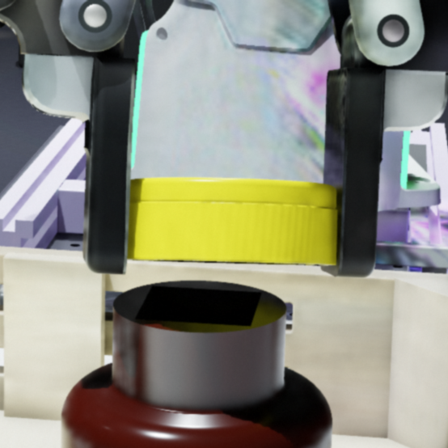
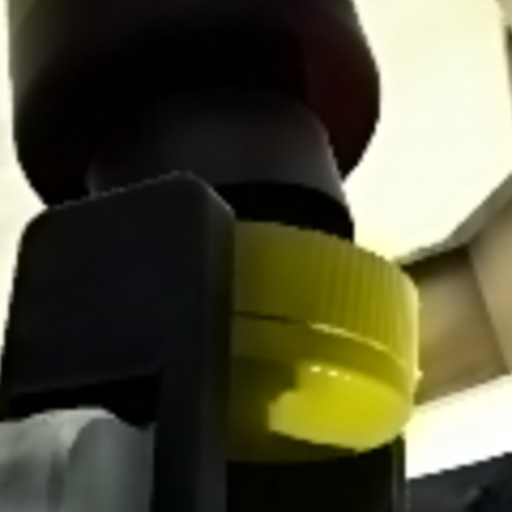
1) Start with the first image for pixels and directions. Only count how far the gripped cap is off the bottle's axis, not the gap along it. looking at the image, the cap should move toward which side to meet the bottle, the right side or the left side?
the left side
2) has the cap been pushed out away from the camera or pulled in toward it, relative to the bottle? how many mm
pulled in toward the camera, 1.9 mm
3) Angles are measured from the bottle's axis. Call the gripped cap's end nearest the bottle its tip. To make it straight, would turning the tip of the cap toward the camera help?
No
